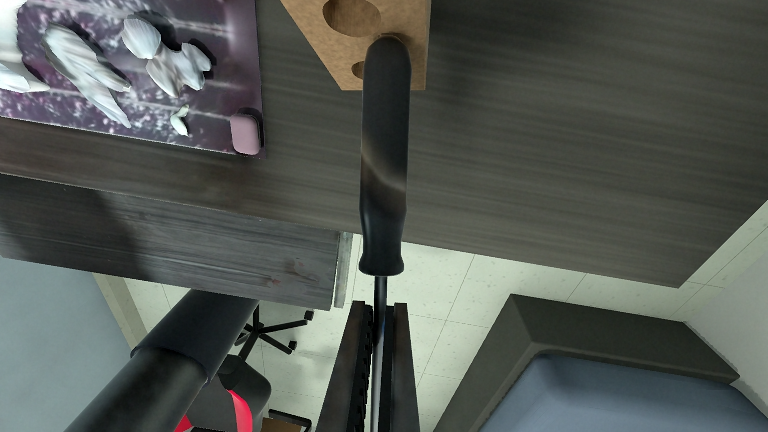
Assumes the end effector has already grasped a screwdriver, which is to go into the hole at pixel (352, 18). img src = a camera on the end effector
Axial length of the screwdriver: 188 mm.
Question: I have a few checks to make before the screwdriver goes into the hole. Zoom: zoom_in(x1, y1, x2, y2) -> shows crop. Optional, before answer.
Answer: zoom_in(210, 0, 520, 310)
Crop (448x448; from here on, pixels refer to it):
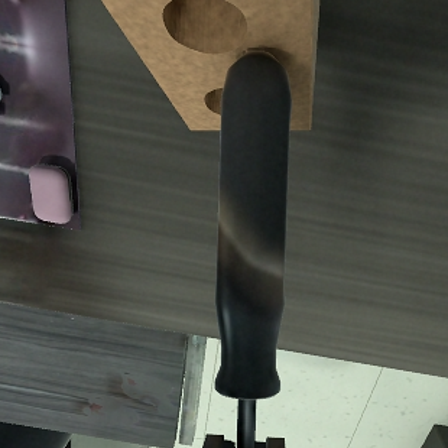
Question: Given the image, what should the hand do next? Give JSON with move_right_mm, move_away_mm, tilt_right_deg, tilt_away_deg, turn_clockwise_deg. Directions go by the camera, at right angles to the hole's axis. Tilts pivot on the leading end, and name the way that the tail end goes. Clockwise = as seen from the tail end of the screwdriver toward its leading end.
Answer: {"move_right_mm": -13.2, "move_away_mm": -8.9, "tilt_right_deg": -2, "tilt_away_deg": 0, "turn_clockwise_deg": 0}
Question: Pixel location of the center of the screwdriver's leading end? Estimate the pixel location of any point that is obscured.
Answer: (257, 58)
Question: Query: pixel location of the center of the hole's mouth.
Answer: (206, 26)
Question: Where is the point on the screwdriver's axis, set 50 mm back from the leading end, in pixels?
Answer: (251, 250)
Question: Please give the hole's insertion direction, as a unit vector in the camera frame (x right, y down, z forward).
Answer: [0.06, -1.00, -0.04]
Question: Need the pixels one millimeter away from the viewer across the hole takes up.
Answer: 3.0
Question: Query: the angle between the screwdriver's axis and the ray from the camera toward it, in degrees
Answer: 59°
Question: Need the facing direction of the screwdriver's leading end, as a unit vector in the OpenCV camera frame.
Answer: [0.03, -1.00, -0.04]
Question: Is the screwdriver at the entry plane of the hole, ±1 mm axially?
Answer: Yes
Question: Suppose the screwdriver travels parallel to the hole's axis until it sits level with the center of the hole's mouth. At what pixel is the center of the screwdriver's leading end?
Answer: (258, 56)
